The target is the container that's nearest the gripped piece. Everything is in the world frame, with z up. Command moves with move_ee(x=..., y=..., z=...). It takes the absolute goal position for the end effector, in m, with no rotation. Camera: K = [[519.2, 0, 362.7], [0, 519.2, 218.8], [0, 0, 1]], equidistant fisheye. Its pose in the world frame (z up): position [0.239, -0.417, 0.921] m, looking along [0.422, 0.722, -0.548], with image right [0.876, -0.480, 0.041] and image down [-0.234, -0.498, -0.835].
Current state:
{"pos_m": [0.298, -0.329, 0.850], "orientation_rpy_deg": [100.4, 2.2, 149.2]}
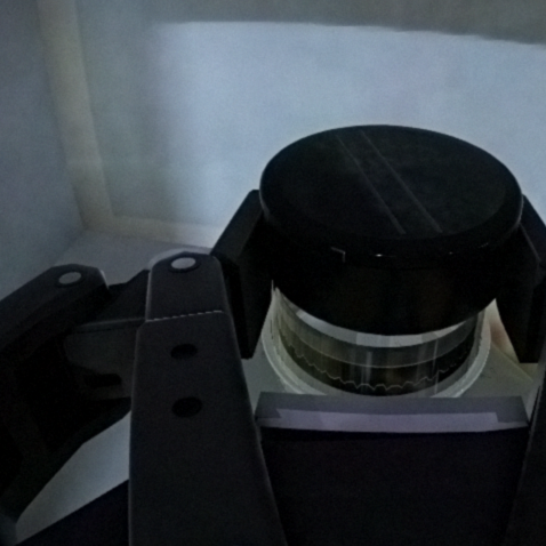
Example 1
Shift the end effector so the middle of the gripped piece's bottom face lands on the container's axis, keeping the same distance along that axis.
move_ee(x=0.295, y=-0.332, z=0.850)
